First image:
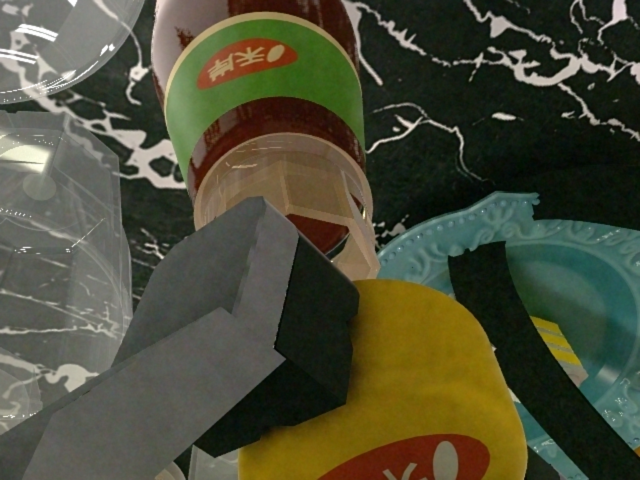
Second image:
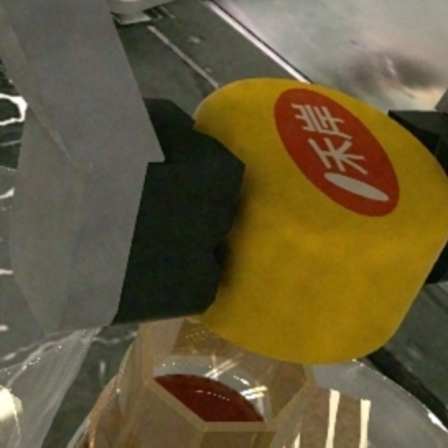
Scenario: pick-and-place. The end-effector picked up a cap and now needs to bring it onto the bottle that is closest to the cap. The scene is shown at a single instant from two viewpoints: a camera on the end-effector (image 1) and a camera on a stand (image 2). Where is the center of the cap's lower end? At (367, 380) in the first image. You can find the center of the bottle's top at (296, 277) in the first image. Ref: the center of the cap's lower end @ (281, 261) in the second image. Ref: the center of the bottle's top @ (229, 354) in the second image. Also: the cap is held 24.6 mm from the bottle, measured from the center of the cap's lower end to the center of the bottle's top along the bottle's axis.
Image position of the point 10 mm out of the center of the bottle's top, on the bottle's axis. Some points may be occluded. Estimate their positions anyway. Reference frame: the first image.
(304, 319)
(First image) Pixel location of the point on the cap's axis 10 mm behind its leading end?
(378, 441)
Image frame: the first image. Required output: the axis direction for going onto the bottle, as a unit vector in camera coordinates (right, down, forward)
[-0.14, -0.54, 0.83]
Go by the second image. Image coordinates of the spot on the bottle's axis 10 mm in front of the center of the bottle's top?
(250, 305)
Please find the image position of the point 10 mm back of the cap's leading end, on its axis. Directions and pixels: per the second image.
(312, 196)
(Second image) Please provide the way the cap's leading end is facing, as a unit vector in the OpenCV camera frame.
[-0.39, 0.82, 0.41]
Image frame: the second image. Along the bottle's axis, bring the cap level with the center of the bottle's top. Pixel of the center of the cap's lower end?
(224, 392)
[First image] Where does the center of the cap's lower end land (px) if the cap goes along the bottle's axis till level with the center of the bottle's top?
(336, 266)
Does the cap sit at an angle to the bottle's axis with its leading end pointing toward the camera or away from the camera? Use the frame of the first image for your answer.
away
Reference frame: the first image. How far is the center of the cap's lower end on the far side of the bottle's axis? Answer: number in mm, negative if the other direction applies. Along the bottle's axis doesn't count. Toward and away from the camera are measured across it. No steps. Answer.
-0.4
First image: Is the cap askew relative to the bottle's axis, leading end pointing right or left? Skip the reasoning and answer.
right
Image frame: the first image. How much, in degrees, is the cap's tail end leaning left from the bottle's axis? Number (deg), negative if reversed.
4
